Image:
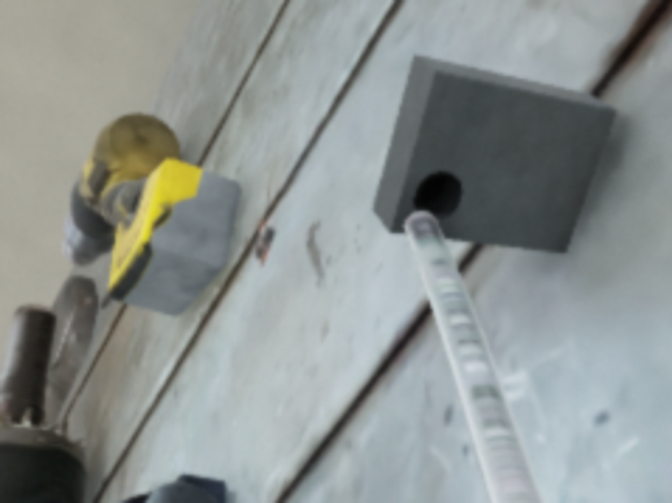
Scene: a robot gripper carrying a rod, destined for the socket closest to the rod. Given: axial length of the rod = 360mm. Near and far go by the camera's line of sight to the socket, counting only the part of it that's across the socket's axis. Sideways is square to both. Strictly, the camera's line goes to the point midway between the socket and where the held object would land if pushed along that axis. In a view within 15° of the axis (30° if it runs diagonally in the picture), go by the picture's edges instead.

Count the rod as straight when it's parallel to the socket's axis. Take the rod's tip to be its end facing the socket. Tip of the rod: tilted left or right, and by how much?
Right by 10°
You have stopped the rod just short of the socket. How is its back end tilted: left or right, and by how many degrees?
Left, 10°
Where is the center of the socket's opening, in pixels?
(438, 196)
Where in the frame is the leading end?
(420, 225)
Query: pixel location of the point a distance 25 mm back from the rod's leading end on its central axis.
(434, 270)
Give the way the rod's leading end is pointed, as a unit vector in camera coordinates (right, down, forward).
[-0.19, -0.47, 0.86]
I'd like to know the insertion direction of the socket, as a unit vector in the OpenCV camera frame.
[-0.38, -0.41, 0.83]
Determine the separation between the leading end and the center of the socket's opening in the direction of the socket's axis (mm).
4.2
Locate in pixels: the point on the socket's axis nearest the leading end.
(443, 202)
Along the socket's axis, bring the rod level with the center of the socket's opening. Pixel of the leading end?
(416, 219)
